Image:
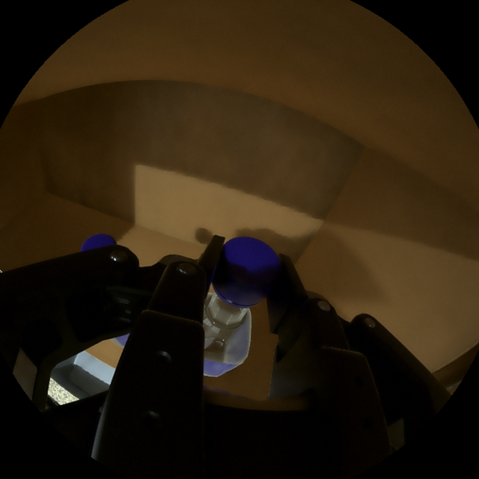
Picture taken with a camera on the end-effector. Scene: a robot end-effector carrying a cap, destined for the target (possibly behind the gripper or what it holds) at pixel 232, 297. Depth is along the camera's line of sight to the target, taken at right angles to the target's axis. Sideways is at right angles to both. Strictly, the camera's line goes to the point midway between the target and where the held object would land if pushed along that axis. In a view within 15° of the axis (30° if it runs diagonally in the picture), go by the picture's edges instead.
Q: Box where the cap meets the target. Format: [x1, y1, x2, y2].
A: [190, 250, 300, 360]
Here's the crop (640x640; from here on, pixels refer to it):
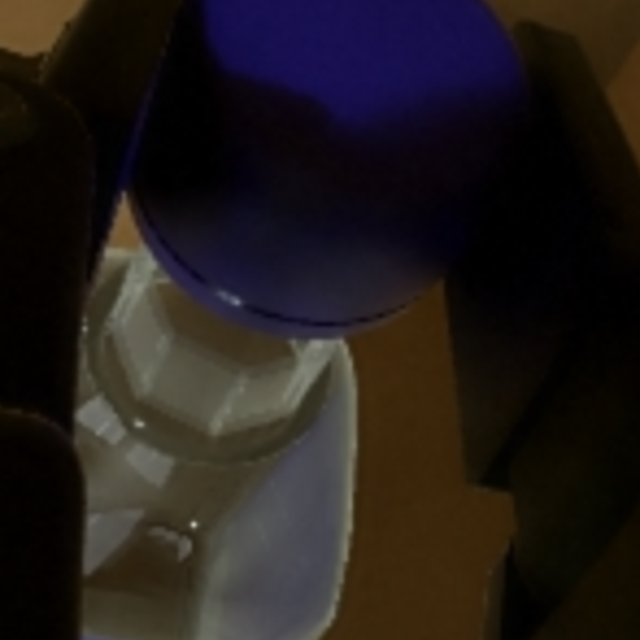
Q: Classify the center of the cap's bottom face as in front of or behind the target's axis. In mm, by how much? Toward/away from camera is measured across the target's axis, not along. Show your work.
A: Lower end at (295, 180), target at (248, 275)
Gap along the axis ≈ 24.8 mm
Pushed straight on, it lands at (228, 312)
Its miss has a component of 42.4 px toward the viewer
Scale that way ≈ 7.61 px/mm
Offset = 42.4 / 7.61 = 5.6 mm
Answer: In front, 5.6 mm
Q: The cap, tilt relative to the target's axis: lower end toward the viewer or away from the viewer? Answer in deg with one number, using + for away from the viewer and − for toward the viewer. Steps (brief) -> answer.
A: If it were straight, the cap would be seen about 40° from end-on
It's seen about 34° from end-on
Its upper end leans 40 - 34 = 6° toward the viewer, so its lower end points away from the viewer
Answer: 6
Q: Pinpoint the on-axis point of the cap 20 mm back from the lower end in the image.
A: (365, 47)
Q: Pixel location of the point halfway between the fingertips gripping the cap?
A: (327, 71)
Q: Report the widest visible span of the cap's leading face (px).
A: 343 px
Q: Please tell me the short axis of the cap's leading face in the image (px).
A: 283 px
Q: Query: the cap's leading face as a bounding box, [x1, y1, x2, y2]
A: [123, 43, 454, 340]
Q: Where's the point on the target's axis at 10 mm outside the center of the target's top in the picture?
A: (272, 226)
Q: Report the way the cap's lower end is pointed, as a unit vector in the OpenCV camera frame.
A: [-0.26, 0.67, 0.70]
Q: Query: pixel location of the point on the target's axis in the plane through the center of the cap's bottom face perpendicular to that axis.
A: (316, 140)
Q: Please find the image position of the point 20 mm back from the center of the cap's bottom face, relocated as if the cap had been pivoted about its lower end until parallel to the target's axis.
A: (370, 28)
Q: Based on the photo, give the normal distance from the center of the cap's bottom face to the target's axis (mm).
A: 5.6 mm
